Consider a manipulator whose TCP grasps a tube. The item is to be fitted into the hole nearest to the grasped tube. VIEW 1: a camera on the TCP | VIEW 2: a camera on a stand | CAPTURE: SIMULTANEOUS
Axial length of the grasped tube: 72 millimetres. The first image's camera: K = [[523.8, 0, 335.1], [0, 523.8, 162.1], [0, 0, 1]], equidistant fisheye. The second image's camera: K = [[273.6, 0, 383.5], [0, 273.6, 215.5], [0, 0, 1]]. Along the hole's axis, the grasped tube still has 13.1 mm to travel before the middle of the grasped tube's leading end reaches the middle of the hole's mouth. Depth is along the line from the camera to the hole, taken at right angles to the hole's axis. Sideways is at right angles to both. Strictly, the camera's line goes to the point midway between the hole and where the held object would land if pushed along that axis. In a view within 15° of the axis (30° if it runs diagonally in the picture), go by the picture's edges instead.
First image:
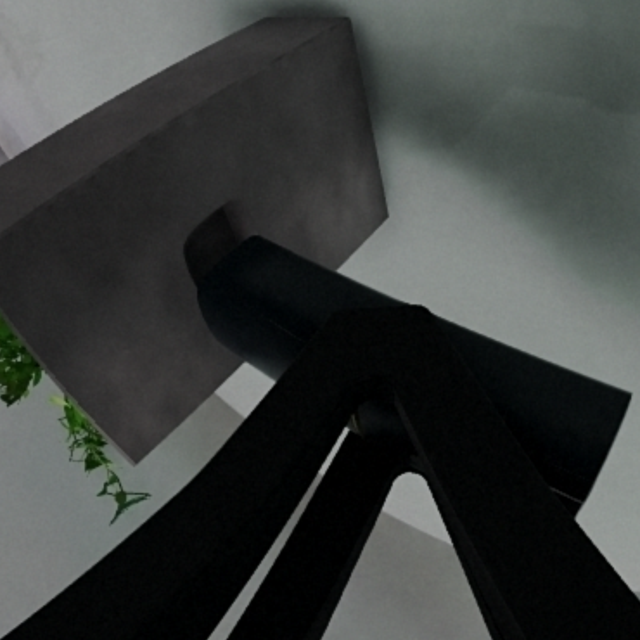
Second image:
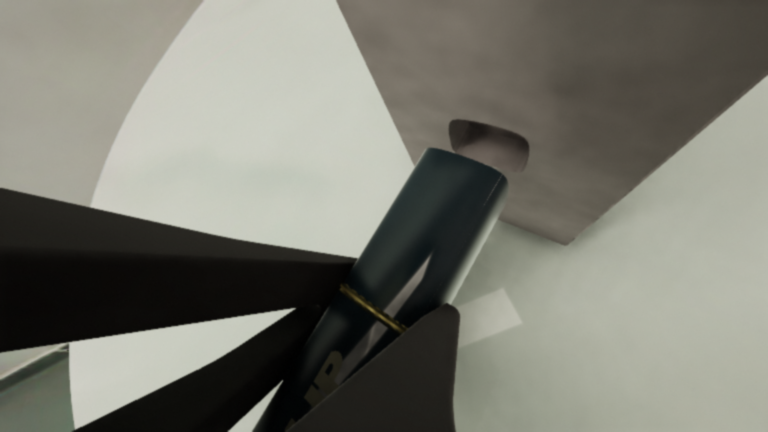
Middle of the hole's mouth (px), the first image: (225, 254)
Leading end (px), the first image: (240, 294)
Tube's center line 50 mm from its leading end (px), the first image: (463, 414)
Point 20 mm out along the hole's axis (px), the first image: (289, 284)
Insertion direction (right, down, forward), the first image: [-0.77, -0.18, 0.61]
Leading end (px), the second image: (465, 175)
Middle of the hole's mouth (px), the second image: (486, 146)
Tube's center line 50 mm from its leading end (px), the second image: (355, 365)
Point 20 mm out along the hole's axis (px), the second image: (453, 209)
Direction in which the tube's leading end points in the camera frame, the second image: [0.52, -0.84, 0.14]
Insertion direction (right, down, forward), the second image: [0.48, -0.87, 0.14]
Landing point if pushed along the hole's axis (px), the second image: (488, 130)
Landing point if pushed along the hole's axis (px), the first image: (200, 272)

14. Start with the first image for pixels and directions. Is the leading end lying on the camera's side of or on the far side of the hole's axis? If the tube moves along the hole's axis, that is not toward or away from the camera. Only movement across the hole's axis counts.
Camera's side

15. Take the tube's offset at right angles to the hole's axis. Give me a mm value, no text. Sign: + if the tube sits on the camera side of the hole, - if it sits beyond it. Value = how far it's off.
4.2

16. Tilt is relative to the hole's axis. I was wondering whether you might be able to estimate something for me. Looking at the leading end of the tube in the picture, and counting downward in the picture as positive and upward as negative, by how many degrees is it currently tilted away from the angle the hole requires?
-2.3°

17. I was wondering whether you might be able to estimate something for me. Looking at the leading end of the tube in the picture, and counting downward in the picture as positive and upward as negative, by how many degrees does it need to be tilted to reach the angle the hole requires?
+2.3°

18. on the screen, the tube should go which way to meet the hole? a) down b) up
b

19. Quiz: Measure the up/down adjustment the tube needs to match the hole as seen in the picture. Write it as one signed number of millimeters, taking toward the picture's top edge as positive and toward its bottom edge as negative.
+6.1 mm
